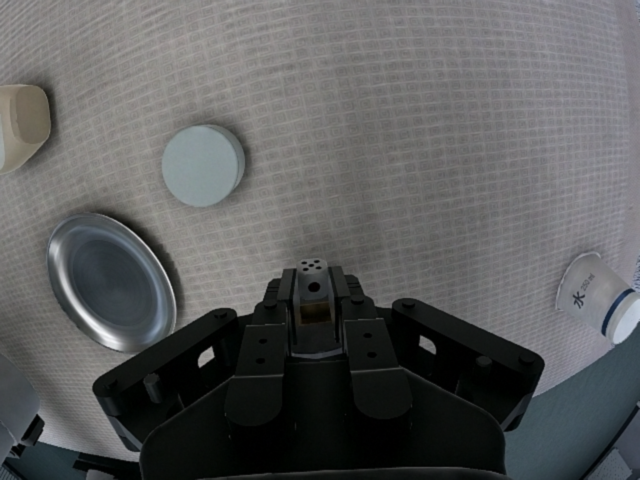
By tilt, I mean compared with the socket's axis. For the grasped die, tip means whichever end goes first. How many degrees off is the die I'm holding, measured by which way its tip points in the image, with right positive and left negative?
-4.5°
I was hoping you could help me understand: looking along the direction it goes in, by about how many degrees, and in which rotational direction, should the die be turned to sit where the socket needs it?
6.3° clockwise
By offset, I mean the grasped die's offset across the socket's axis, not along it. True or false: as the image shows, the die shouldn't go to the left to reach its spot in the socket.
False
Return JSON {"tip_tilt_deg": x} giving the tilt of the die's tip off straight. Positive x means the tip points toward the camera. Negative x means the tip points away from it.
{"tip_tilt_deg": -3.7}
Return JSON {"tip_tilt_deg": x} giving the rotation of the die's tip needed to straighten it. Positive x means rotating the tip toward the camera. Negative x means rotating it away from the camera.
{"tip_tilt_deg": 3.7}
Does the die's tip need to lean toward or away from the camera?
It needs to lean toward the camera.
